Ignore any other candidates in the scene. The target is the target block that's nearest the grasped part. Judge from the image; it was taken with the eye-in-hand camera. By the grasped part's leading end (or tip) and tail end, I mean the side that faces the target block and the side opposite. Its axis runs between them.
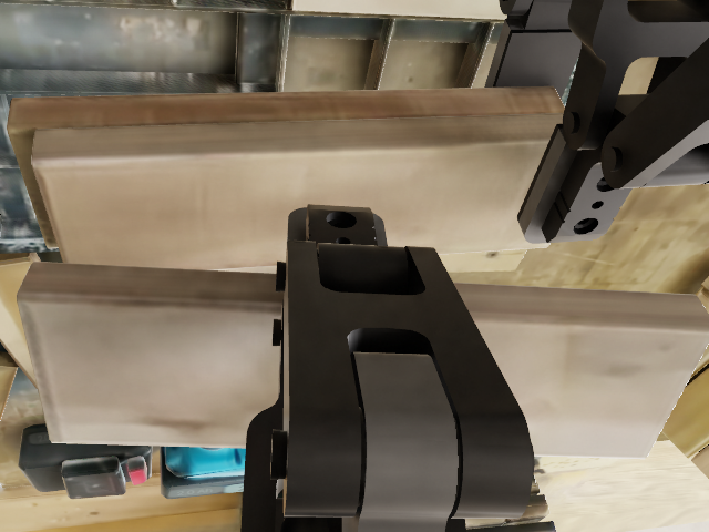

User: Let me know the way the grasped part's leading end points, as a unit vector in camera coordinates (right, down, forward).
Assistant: [-0.04, -0.62, 0.78]

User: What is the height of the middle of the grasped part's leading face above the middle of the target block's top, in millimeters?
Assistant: 45 mm

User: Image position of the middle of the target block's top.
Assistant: (330,212)

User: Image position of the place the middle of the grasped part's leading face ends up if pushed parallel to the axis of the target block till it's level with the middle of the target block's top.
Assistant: (337,211)

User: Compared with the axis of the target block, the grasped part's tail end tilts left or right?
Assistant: left

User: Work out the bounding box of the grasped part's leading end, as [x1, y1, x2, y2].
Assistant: [32, 258, 696, 424]

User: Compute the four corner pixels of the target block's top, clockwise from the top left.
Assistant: (28,161), (604,139), (549,249), (67,283)

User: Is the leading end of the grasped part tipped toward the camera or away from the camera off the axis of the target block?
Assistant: away

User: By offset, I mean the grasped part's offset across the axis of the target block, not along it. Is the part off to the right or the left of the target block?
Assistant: It's off to the right.

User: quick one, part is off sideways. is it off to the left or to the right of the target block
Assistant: to the right

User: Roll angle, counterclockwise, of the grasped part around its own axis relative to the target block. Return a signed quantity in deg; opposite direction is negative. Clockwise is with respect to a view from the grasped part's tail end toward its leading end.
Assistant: -1

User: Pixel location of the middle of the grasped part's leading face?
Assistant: (367,351)
